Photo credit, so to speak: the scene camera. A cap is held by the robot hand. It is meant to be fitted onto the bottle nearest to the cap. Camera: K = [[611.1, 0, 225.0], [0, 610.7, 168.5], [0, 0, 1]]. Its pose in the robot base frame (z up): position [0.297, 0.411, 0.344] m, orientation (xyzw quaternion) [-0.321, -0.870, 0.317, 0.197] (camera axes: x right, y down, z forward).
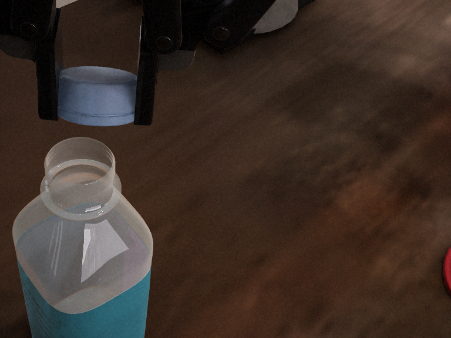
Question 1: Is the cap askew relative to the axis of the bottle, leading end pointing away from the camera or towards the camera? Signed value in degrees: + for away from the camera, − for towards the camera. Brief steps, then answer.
If it were straight, the cap would be seen about 48° from end-on
It's seen about 73° from end-on
Its tail end leans 73 - 48 = 25° away from the camera, so its leading end points towards the camera
Final answer: -25
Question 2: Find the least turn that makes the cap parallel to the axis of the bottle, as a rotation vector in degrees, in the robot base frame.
[-19, 17, 0]
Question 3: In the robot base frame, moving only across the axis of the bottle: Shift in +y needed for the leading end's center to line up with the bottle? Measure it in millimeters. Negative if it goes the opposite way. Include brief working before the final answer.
Move right ≈ -7.2 mm, along [-0.83, 0.56, 0.00]
Move away from the camera ≈ -11.5 mm, along [-0.56, -0.83, 0.00]
y: -7.2 × 0.56 + -11.5 × -0.83 = 5.5 mm
Final answer: 5.5
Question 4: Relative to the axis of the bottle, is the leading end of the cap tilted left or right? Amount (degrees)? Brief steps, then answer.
Leading end at (97, 114)
10 mm back along its center line: (98, 89)
If it were straight, that would be at (97, 94)
The difference has a component of 1.5 px right
At about 2.7 px/mm, that's 1.5 / 2.7 = 0.6 mm
Its tail end leans asin(0.6 / 10) = 3° that way, so its leading end points left
Final answer: Left, 3°
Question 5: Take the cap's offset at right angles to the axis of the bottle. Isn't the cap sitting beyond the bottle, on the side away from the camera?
Yes
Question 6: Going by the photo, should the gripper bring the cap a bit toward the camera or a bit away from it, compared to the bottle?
A bit toward the camera, 11.5 mm.
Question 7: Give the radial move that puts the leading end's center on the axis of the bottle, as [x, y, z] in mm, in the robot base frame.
[12.4, 5.5, 0.0]
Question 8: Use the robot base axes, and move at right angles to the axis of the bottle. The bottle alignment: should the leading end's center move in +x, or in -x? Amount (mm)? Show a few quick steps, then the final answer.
Move right ≈ -7.2 mm, along [-0.83, 0.56, 0.00]
Move away from the camera ≈ -11.5 mm, along [-0.56, -0.83, 0.00]
x: -7.2 × -0.83 + -11.5 × -0.56 = 12.4 mm
Final answer: +x, 12.4 mm
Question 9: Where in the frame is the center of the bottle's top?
(80, 160)
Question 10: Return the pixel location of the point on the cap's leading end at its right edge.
(137, 116)
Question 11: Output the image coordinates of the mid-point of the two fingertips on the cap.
(98, 107)
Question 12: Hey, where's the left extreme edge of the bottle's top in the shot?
(44, 161)
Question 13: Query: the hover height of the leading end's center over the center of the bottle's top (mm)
13.6 mm
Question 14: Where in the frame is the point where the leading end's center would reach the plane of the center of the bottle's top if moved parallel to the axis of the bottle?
(98, 139)
